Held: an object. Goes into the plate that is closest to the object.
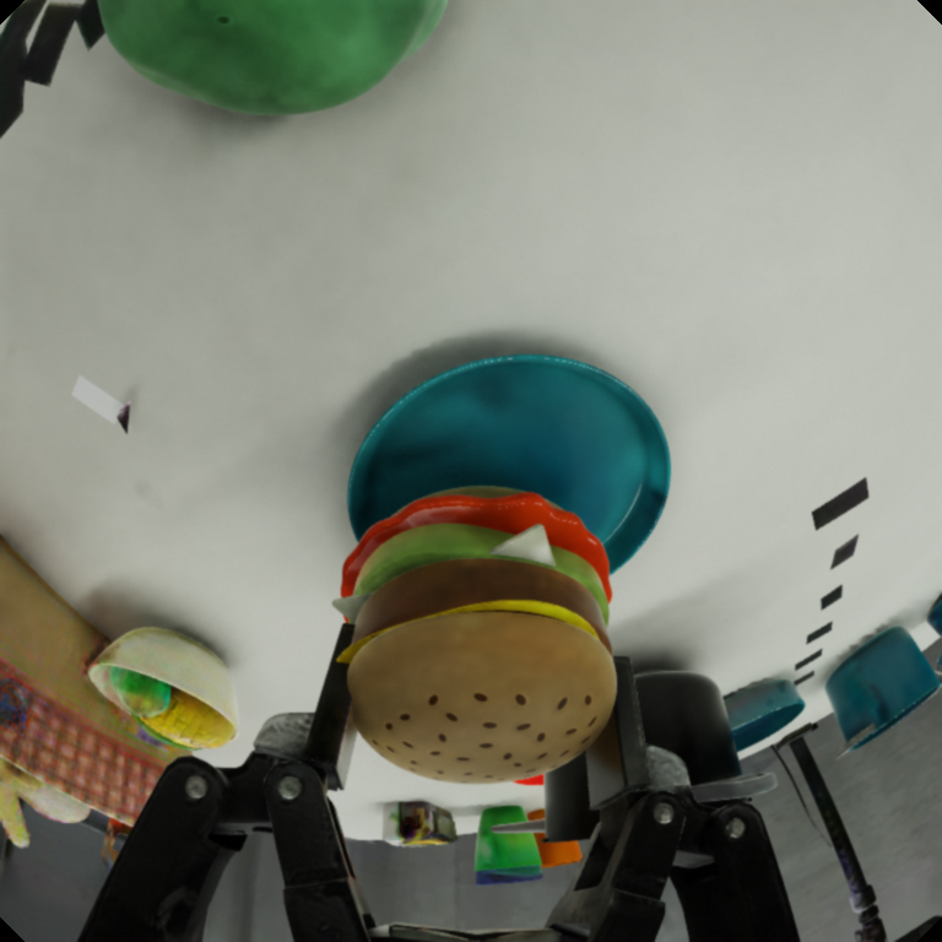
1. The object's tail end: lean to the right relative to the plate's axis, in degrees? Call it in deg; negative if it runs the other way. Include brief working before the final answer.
Leading end at (479, 575)
50 mm back along its center line: (485, 721)
If it were straight, that would be at (495, 725)
The difference has a component of 8.0 px to the left
At about 4.2 px/mm, that's 8.0 / 4.2 = 1.9 mm
Its tail end leans asin(1.9 / 50) = 2° that way, so its leading end points to the right
Answer: -2

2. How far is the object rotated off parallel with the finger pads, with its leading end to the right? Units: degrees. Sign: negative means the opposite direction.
-3

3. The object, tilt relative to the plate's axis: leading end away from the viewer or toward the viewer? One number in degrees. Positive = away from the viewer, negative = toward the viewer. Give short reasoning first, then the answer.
If it were straight, the object would be seen about 49° from end-on
It's seen about 45° from end-on
Its tail end leans 49 - 45 = 4° toward the viewer, so its leading end points away from the viewer
Answer: 4

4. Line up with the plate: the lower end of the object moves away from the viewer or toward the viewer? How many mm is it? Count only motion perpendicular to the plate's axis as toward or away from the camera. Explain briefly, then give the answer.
Leading end at (479, 575), plate at (515, 513)
Gap along the axis ≈ 7.4 mm
Pushed straight in, it lands at (477, 557)
Its miss has a component of 37.8 px away from the viewer
Scale that way ≈ 2.29 px/mm
Offset = 37.8 / 2.29 = 16.5 mm
Answer: 16.5 mm toward
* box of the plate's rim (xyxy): [353, 360, 667, 610]
